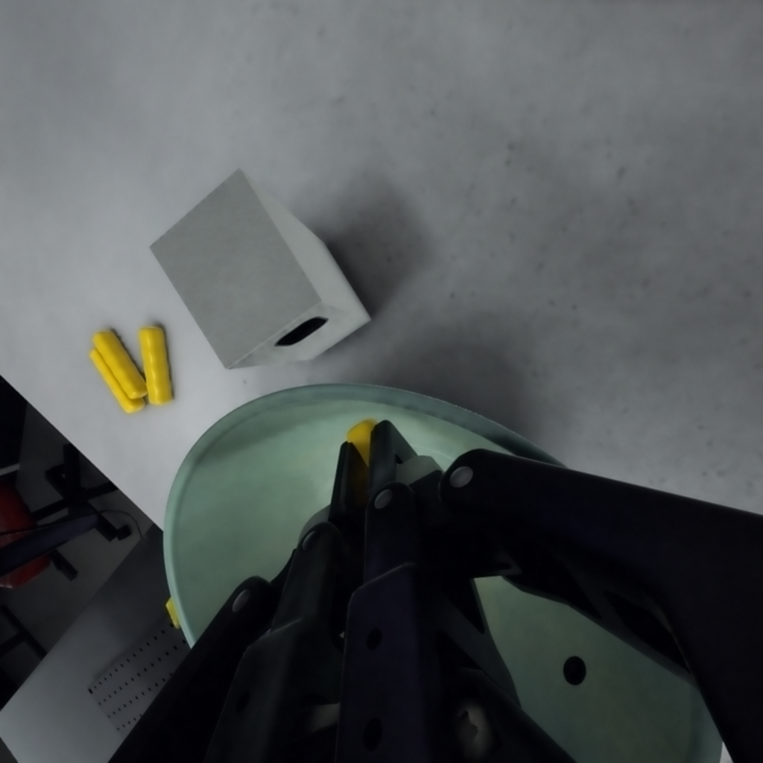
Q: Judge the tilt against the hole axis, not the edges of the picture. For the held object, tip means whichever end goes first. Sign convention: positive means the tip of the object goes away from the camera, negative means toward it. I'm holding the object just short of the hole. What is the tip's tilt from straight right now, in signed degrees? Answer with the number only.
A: 7

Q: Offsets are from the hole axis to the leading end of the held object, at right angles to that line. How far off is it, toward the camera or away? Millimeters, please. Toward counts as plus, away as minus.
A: -2 mm

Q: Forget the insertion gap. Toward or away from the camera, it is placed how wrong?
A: Too far away from the camera

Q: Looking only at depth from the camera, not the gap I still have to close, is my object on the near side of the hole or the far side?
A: It's on the far side.
